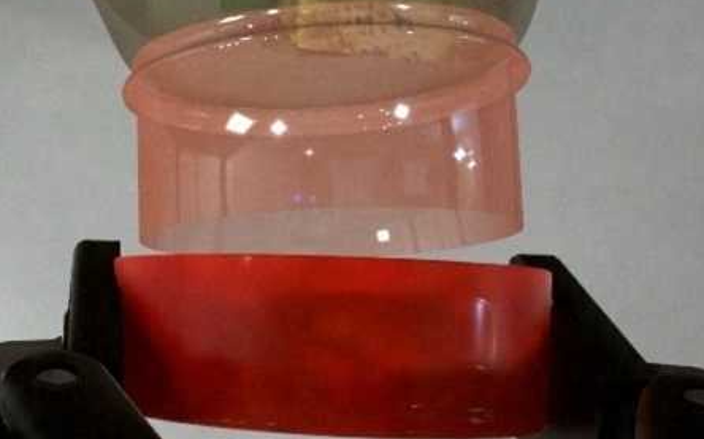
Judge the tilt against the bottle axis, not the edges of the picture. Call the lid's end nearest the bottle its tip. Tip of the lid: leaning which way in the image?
Right

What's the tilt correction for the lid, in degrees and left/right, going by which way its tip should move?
4° left

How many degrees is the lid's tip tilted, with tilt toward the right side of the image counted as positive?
4°

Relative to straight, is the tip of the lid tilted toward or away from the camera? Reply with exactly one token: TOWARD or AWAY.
TOWARD

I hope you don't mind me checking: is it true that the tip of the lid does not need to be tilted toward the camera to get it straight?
Yes

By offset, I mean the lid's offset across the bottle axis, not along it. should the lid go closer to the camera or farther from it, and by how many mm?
closer to the camera, 3 mm

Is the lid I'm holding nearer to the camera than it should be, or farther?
It's farther than it should be.

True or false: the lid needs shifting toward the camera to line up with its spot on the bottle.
True
